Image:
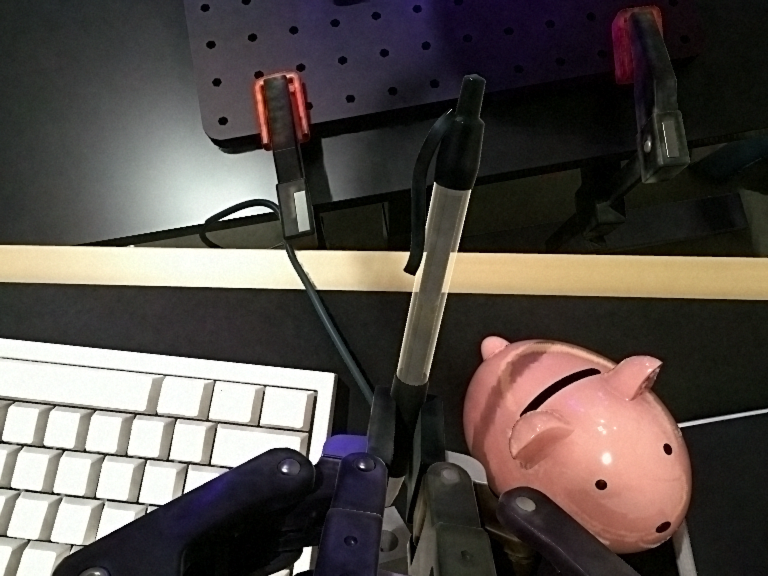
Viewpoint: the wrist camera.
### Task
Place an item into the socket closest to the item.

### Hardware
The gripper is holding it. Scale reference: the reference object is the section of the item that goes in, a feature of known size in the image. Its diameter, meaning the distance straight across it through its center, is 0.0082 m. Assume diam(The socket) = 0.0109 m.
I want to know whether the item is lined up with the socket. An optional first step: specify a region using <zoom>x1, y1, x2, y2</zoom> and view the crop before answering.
<zoom>290, 376, 490, 576</zoom>
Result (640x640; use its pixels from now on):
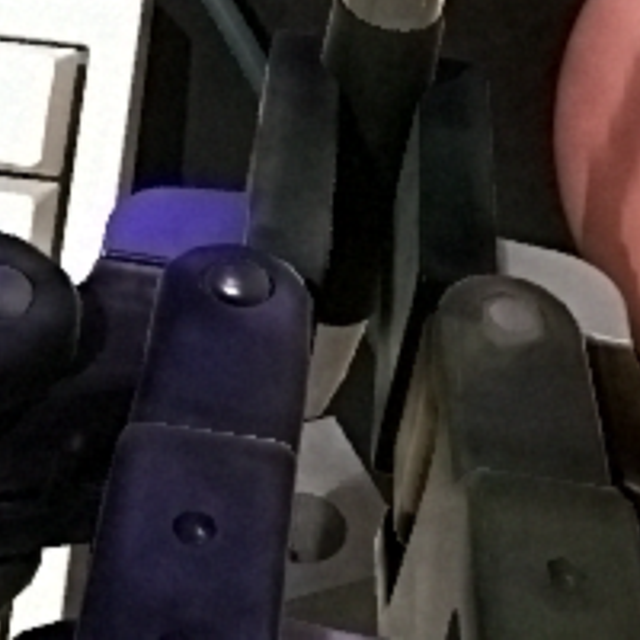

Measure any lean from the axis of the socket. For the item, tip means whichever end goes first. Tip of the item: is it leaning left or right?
Left.

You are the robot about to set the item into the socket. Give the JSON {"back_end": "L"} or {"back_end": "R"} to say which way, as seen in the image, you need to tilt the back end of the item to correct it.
{"back_end": "L"}

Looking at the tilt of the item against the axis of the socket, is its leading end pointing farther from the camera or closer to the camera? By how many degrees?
farther, 5.7°

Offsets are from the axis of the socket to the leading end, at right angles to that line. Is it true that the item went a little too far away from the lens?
No

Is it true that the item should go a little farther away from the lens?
Yes
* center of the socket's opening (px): [301, 526]
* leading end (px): [307, 405]
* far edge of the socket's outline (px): [305, 492]
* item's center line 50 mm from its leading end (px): [382, 39]
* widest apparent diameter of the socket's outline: 93 px
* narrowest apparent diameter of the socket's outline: 70 px
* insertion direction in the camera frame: [-0.09, 0.93, 0.37]
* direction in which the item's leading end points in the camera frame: [-0.15, 0.88, 0.46]
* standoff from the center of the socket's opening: 25.5 mm
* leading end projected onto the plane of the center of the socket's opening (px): [286, 581]
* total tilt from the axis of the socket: 6.7°
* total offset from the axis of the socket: 8.5 mm
